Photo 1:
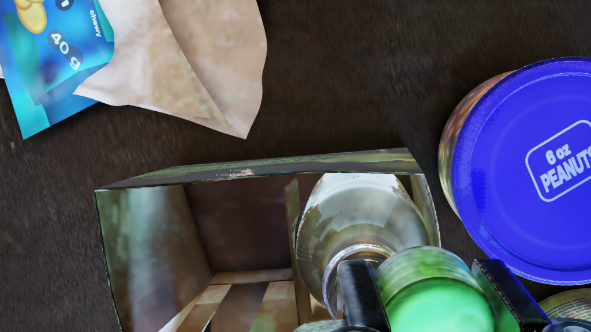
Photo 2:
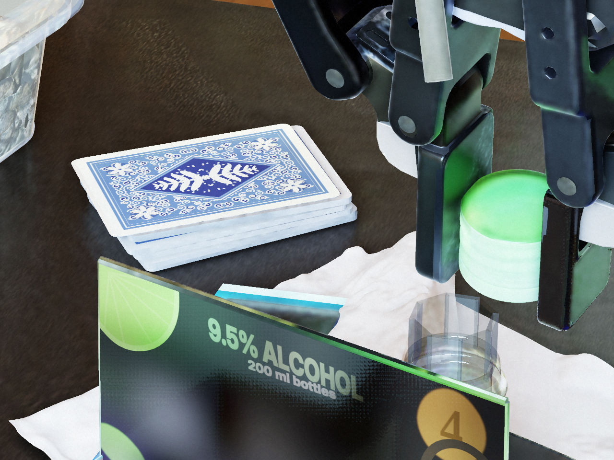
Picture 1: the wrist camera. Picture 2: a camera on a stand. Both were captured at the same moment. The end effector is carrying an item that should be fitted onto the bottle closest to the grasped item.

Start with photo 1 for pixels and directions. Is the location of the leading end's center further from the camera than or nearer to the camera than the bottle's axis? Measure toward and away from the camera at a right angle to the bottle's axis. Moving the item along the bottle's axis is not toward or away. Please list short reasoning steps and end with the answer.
Photo 1: leading end at (421, 296), bottle at (369, 307)
Photo 2: leading end at (516, 264), bottle at (453, 316)
Let g be the gap along the axis, d the offset away from photo 1's camera, and s the offset to the right in photo 1
s ≈ 12.9 mm
In photo 1 it looks -1.4 mm out along the axis: 0.29 g + 0.95 d - 0.12 s = -1.4
In photo 2 it looks 12.1 mm out along the axis: 0.84 g - 0.52 d - 0.15 s = 12.1
Solving: g = 14.1 mm, d = -4.2 mm
So: nearer

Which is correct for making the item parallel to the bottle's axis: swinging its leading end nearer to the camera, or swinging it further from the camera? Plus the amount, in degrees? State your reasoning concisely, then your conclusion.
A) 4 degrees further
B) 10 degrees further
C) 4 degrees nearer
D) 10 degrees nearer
If it were straight, the item would be seen about 17° from end-on
It's seen about 27° from end-on
Its tail end leans 27 - 17 = 10° further from the camera, so its leading end points nearer to the camera
So: B

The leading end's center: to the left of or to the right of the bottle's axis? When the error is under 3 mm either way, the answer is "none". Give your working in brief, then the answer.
Leading end at (421, 296), bottle at (369, 307)
Gap along the axis ≈ 14.1 mm
Pushed straight on, it lands at (415, 280)
Its miss has a component of 51.0 px to the right
Scale that way ≈ 3.94 px/mm
Offset = 51.0 / 3.94 = 12.9 mm
So: right

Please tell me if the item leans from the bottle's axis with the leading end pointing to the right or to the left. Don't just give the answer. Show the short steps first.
Leading end at (421, 296)
10 mm back along its center line: (429, 316)
If it were straight, that would be at (426, 309)
The difference has a component of 1.8 px to the right
At about 4.58 px/mm, that's 1.8 / 4.58 = 0.4 mm
Its tail end leans asin(0.4 / 10) = 2° that way, so its leading end points to the left
So: left
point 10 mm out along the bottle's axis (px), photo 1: (370, 319)
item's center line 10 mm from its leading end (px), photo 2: (517, 230)
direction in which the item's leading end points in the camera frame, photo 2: [0.03, 0.76, 0.65]
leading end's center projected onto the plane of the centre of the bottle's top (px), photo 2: (513, 317)

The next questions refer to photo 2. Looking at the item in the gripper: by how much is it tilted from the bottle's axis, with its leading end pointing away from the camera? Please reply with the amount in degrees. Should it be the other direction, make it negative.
10

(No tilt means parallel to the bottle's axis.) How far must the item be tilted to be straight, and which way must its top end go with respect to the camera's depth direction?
10 degrees, top end away from the camera
